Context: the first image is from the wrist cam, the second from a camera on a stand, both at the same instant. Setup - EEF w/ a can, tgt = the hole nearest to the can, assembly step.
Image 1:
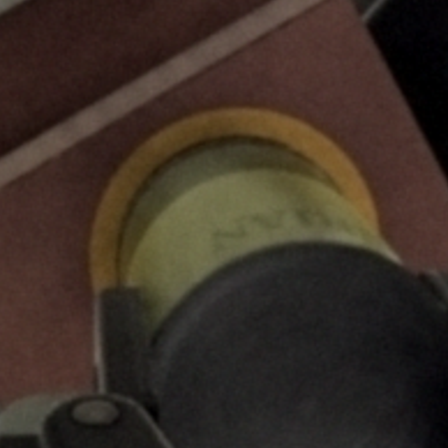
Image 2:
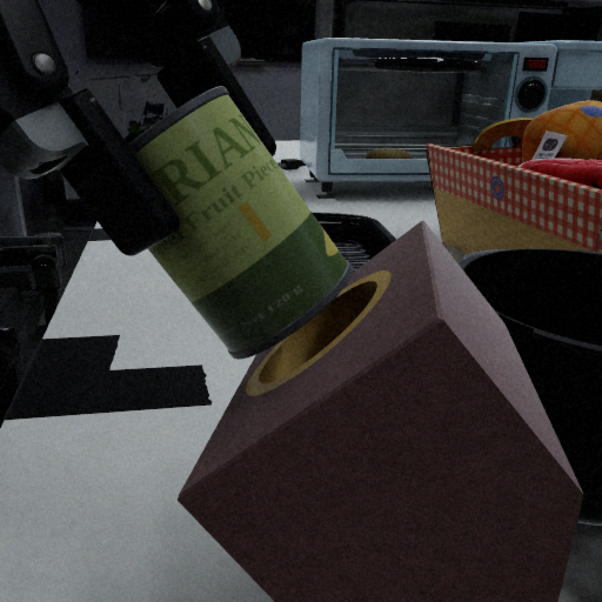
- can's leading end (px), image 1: [238, 259]
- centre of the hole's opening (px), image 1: [237, 255]
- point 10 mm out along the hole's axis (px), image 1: [245, 267]
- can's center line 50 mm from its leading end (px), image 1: [289, 370]
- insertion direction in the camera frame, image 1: [-0.01, -0.14, 0.99]
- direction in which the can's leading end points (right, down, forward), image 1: [-0.01, -0.23, 0.97]
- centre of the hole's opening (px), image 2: [316, 330]
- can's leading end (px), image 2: [291, 310]
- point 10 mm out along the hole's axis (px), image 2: [294, 305]
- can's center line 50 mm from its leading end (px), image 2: [185, 169]
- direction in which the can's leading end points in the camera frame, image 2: [0.58, 0.78, 0.22]
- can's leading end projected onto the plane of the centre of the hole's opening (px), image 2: [311, 334]
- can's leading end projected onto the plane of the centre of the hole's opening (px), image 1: [231, 248]
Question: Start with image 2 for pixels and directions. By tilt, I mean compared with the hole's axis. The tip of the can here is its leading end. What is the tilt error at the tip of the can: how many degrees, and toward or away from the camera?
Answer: 4.1° away from the camera
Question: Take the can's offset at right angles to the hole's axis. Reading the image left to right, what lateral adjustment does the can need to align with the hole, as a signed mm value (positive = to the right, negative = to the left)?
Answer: +1.8 mm
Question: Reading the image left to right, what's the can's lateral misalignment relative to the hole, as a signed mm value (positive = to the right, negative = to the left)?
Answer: -1.8 mm
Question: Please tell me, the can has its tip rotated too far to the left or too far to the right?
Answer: Too far to the left.
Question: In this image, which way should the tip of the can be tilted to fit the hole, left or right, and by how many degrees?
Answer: Right, 3.4 degrees
